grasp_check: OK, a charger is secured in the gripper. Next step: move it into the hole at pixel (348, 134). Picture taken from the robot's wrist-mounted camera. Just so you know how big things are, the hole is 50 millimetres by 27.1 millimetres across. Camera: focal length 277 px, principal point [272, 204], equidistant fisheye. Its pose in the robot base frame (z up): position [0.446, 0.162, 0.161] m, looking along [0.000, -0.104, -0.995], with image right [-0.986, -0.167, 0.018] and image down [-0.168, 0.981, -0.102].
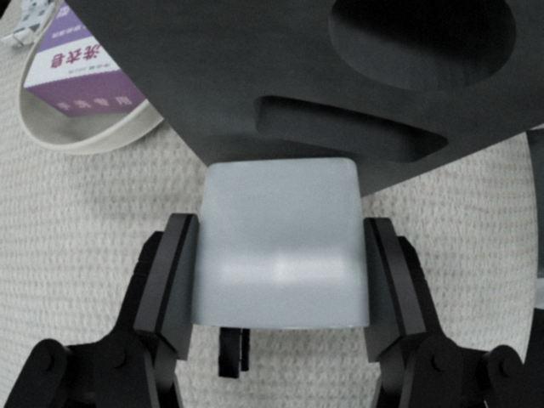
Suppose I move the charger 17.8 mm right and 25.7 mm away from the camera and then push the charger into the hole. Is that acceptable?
Not yet. That move goes the wrong way. Tilt the charger's rear end 9.6° left and 17.5° away from the camera, pivoting on its leading end. Turn it 9.6° clockwise, as seen from its rear end. Move the charger 17.8 mm right and 25.7 mm toward the camera. Then push it straight in.

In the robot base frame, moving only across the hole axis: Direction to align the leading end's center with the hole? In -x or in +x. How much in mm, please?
14.7 mm -x

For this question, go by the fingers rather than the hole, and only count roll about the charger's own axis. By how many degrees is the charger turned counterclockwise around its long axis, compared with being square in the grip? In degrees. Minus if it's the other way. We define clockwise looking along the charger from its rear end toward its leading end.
+7.0

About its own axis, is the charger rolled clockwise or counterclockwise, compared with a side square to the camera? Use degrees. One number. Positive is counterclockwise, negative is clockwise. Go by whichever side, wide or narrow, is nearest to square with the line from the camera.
+5.2

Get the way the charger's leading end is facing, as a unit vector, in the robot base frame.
[0.13, -0.94, -0.31]

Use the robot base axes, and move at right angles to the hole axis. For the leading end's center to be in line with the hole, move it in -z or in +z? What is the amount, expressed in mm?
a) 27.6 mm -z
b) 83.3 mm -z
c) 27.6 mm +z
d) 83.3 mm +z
c

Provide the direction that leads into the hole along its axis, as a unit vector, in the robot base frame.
[0.00, -1.00, 0.00]
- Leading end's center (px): [282, 179]
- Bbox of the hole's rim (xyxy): [251, 92, 457, 165]
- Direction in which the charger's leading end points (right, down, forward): [0.02, -0.91, 0.41]
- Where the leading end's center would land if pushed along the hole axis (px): [286, 153]
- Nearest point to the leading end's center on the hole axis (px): [345, 168]
